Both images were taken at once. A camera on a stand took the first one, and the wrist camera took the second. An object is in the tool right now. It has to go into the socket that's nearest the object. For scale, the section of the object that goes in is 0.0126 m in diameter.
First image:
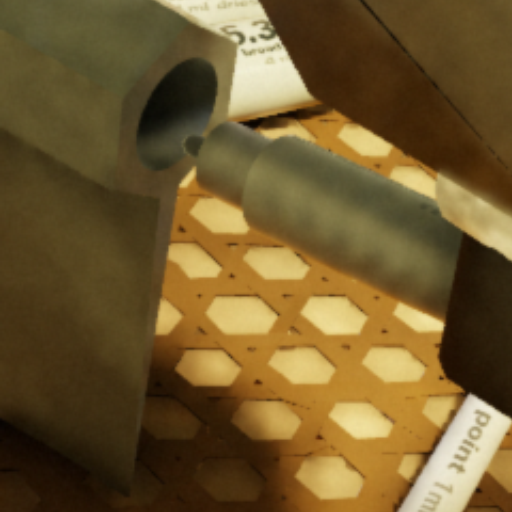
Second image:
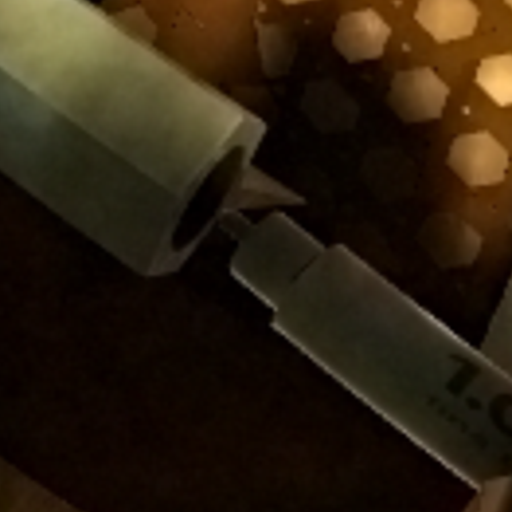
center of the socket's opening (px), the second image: x=208, y=198
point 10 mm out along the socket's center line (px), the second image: x=279, y=247
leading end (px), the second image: x=223, y=213
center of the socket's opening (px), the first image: x=178, y=114
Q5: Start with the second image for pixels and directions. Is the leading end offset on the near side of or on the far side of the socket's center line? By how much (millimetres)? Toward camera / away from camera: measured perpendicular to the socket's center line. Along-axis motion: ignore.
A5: far side, 2.3 mm
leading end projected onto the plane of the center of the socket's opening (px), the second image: x=209, y=204
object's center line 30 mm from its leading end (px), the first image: x=395, y=243
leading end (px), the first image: x=185, y=141
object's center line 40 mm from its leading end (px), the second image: x=489, y=436
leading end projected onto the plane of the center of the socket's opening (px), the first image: x=171, y=133
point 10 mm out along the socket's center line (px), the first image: x=250, y=156
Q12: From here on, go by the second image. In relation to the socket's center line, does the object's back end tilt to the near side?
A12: yes
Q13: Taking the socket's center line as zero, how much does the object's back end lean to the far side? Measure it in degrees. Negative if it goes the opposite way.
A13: -7.6
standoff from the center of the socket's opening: 1.9 mm
